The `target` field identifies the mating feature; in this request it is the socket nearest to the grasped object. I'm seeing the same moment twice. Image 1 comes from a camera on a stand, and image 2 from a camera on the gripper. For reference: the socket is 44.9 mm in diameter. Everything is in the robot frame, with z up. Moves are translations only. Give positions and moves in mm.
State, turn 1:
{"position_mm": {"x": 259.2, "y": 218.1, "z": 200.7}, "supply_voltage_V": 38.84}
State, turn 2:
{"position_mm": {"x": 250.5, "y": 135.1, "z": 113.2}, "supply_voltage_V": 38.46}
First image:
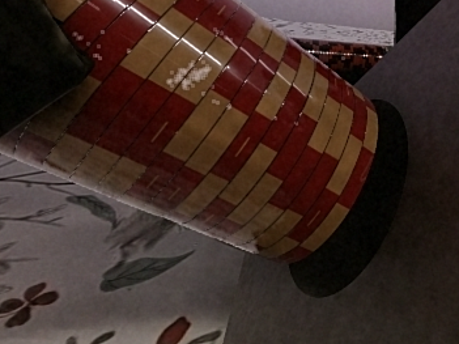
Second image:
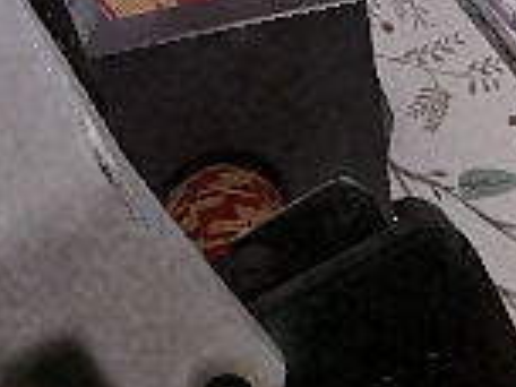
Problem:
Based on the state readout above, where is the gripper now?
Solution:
{"x": 250.5, "y": 135.1, "z": 113.2}
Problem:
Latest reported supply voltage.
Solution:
38.46 V
